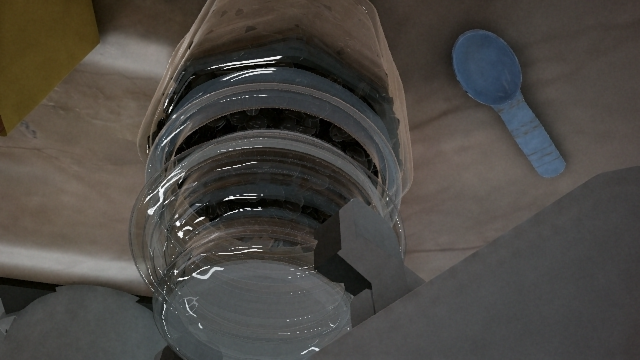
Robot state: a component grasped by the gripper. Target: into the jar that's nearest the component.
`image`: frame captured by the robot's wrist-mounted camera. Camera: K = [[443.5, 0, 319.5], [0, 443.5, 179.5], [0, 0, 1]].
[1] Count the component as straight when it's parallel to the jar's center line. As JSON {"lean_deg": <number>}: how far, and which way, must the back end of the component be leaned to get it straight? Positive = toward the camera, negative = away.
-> {"lean_deg": -4.6}
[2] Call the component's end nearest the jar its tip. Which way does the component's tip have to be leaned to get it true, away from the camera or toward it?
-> Toward
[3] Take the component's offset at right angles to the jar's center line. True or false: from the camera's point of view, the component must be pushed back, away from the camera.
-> False
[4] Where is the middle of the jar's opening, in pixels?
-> (274, 207)
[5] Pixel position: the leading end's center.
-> (273, 223)
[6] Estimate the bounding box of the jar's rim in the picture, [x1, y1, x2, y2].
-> [159, 108, 386, 279]
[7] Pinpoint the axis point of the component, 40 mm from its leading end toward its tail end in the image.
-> (262, 308)
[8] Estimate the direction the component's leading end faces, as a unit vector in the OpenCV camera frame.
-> [-0.01, -0.56, 0.83]
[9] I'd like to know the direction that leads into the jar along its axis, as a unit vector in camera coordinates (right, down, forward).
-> [-0.01, -0.62, 0.78]
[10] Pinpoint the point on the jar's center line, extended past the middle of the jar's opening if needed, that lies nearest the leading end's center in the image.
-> (274, 214)
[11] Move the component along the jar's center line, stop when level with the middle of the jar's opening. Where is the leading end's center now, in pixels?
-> (274, 215)
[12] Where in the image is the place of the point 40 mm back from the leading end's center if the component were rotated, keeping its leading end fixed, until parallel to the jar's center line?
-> (264, 315)
